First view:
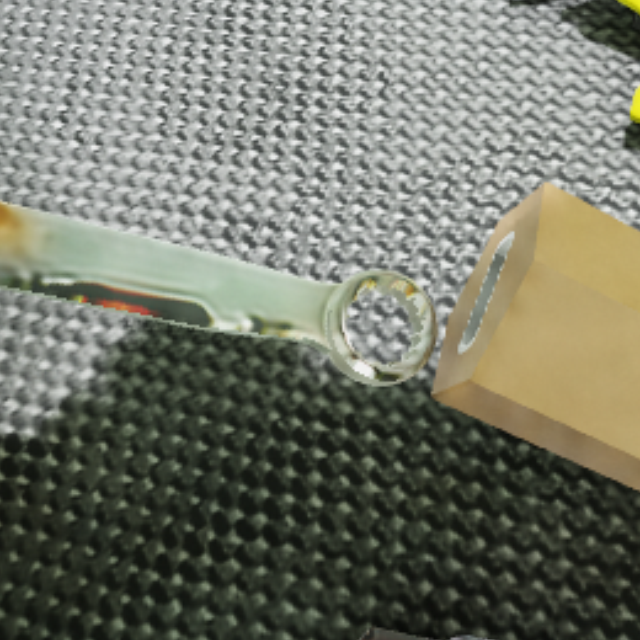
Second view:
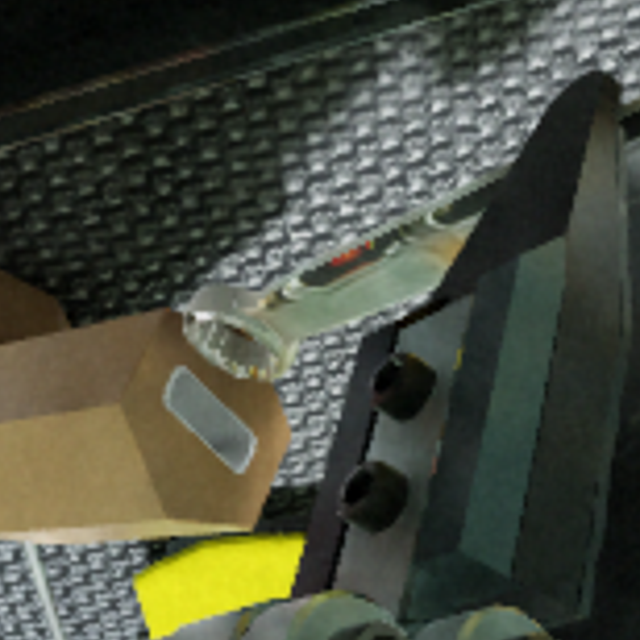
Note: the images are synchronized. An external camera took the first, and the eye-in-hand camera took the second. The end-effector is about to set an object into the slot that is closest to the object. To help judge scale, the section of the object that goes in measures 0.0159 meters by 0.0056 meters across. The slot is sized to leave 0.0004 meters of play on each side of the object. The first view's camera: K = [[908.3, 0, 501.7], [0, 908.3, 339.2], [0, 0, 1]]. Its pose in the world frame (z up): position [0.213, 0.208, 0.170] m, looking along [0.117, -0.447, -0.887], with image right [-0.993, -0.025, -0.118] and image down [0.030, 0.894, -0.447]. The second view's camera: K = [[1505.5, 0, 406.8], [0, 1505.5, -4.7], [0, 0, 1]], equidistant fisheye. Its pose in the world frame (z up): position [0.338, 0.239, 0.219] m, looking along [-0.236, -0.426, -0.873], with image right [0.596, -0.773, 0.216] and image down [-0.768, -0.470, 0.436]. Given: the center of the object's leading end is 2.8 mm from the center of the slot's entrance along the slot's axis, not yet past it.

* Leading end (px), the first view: [433, 340]
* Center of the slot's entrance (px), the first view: [486, 292]
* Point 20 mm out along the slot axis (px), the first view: [352, 226]
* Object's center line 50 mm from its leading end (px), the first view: [45, 244]
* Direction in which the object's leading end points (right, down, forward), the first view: [0.88, 0.23, 0.42]
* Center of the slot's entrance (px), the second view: [210, 420]
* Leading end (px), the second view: [210, 344]
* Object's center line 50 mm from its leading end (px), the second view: [438, 254]
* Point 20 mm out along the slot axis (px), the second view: [318, 402]
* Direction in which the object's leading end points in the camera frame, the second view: [-0.61, 0.38, 0.70]
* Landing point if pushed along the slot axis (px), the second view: [196, 347]
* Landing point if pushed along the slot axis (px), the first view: [450, 349]
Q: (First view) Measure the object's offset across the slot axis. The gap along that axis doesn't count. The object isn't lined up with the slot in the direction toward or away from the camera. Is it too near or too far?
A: Too far
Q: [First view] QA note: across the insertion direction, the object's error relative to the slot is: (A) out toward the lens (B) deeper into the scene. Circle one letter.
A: B
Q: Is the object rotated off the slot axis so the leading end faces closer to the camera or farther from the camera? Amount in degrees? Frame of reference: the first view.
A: Farther, 10 degrees
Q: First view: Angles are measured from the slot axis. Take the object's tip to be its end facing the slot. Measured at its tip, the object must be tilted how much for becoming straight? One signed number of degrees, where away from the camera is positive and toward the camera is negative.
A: -10°
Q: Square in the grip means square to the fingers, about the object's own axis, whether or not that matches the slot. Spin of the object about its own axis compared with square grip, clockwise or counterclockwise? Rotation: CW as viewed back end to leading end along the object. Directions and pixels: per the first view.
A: Clockwise
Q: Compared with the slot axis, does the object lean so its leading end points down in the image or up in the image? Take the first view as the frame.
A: Up
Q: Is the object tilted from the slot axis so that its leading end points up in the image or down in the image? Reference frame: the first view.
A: Up
